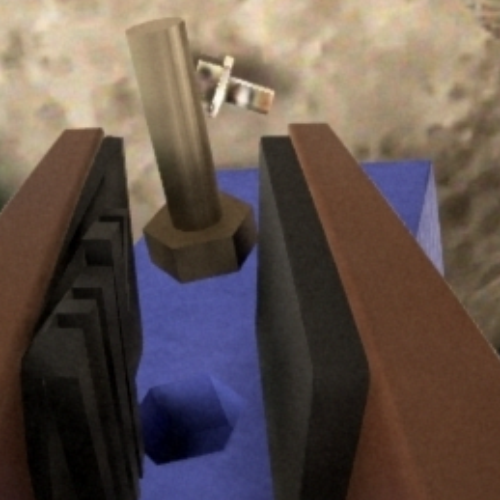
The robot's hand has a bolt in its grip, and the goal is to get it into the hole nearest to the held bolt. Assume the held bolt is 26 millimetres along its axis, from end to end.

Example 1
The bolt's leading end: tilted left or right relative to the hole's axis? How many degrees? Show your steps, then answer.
Leading end at (205, 251)
20 mm back along its center line: (167, 83)
If it were straight, that would be at (149, 87)
The difference has a component of 17.4 px right
At about 10.07 px/mm, that's 17.4 / 10.07 = 1.7 mm
Its rear end leans asin(1.7 / 20) = 5° that way, so its leading end points left
Final answer: Left, 5°
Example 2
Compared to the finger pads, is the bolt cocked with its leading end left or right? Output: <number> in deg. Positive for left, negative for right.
-10
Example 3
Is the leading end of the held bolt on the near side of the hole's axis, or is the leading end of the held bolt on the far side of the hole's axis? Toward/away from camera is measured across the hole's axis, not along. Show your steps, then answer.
Leading end at (205, 251), hole at (184, 417)
Gap along the axis ≈ 28.3 mm
Pushed straight in, it lands at (260, 413)
Its miss has a component of 25.1 px to the near side
Scale that way ≈ 5.04 px/mm
Offset = 25.1 / 5.04 = 5.0 mm
Final answer: Near side
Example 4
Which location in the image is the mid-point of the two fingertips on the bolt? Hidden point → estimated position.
(198, 242)
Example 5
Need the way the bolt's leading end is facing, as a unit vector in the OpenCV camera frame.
[0.19, 0.87, 0.46]
